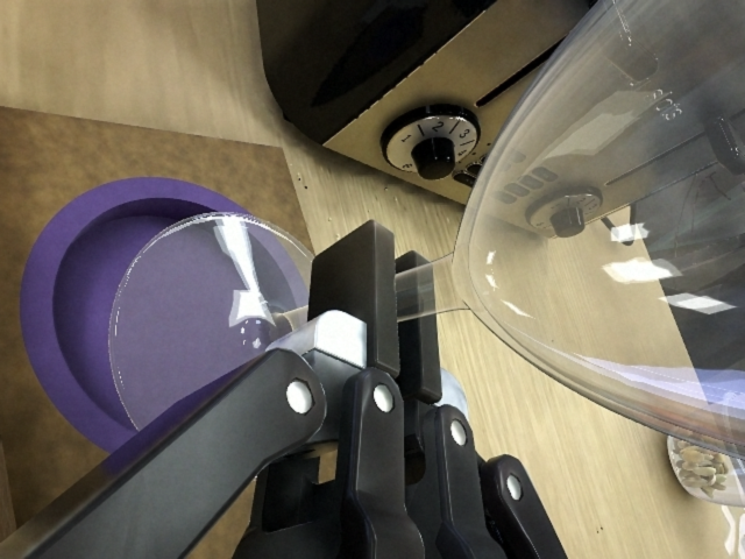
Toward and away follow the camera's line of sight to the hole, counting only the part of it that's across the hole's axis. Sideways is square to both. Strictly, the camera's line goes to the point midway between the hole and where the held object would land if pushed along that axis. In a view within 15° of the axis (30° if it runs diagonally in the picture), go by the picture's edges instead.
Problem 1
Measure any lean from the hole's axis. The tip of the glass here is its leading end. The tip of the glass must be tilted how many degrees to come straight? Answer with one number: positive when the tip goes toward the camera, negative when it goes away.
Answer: +4.7°

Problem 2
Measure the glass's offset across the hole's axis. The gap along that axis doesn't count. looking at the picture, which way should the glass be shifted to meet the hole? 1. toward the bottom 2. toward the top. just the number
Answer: 2

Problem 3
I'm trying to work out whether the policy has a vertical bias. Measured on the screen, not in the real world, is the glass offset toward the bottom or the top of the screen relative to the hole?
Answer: Bottom

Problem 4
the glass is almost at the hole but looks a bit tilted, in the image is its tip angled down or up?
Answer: its tip is angled up.

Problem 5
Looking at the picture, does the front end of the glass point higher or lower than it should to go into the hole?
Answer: higher

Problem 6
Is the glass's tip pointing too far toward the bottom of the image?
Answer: No
